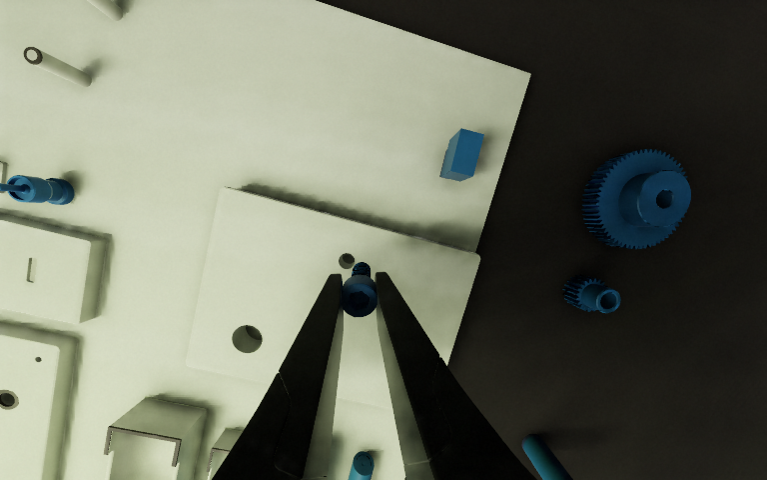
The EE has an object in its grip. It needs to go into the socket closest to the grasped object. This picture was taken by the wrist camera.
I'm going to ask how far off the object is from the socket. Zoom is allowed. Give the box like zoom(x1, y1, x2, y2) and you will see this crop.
zoom(310, 210, 410, 310)
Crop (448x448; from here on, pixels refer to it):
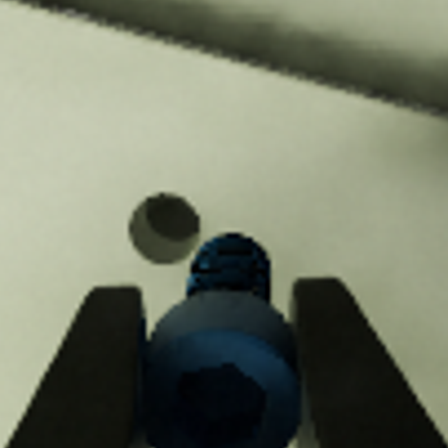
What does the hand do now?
Swing the object's tail end 8° up in the image, pivoting on its leading end. Shift the object 9.5 mm left and 0.5 mm down in the image. Then slide it straight in.
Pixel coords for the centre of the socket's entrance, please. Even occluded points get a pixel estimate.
[165, 229]
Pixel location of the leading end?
[231, 268]
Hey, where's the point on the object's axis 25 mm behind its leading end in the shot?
[221, 387]
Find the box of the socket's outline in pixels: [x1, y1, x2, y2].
[129, 193, 201, 264]
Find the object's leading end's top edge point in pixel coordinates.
[230, 230]
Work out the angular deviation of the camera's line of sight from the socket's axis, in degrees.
13°
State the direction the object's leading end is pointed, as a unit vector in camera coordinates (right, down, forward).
[-0.06, -0.24, 0.97]
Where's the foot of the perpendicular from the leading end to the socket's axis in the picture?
[139, 275]
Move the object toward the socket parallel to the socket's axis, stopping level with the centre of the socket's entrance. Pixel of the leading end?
[240, 224]
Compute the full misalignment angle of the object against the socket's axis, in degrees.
8°
